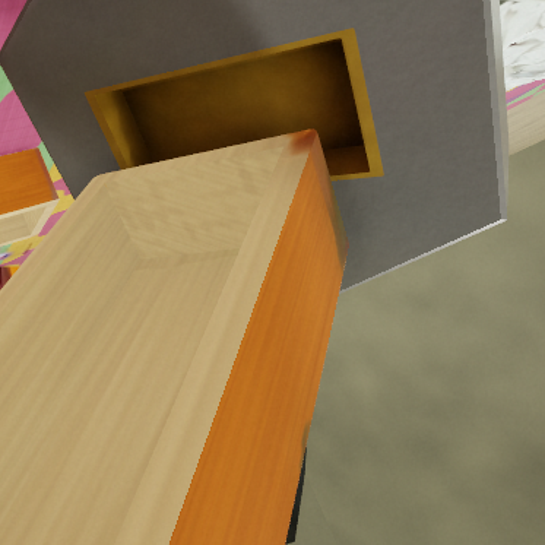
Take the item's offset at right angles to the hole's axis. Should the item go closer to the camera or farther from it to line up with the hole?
Closer
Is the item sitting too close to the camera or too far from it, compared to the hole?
Too far
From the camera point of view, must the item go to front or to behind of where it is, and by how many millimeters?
To front, 21.9 mm
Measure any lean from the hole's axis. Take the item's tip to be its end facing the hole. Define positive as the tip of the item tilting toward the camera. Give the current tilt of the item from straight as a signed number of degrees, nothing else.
-5.4
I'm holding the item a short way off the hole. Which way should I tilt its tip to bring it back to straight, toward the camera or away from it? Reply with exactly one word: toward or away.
toward
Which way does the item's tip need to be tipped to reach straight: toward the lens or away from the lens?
Toward the lens, by 5.4°.
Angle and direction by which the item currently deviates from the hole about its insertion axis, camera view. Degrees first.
2.3° counterclockwise
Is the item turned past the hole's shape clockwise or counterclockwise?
counterclockwise
